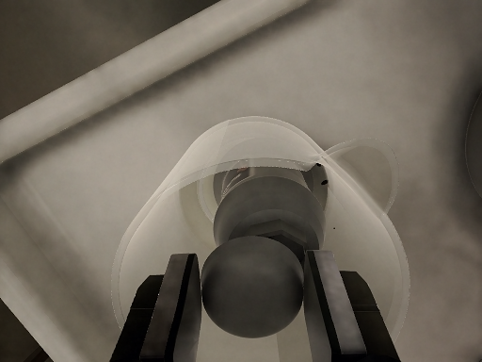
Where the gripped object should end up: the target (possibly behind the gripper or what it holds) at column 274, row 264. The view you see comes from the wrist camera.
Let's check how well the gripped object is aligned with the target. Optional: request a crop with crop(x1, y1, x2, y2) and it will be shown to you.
crop(130, 162, 330, 362)
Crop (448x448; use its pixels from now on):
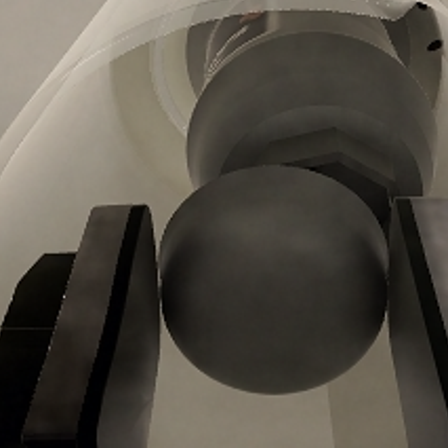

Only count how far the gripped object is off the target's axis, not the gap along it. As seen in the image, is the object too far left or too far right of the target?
Too far left

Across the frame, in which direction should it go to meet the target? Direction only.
right

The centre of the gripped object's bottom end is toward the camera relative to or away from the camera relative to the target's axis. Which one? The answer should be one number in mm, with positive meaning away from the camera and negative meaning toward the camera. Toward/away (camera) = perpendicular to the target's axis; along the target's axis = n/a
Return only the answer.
0.5

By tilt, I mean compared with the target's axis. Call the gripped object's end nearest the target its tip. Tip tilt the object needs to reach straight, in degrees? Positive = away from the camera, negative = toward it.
+3°

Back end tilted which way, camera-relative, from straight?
Away from the camera.
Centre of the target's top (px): (323, 230)
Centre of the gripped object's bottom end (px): (273, 265)
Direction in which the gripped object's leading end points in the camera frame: [0.01, -0.39, 0.92]
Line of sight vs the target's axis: 32°
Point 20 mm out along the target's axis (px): (336, 321)
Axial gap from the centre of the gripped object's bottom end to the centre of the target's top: 6.5 mm
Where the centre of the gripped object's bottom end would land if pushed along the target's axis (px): (271, 238)
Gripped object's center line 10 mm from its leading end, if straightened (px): (275, 312)
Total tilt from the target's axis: 3°
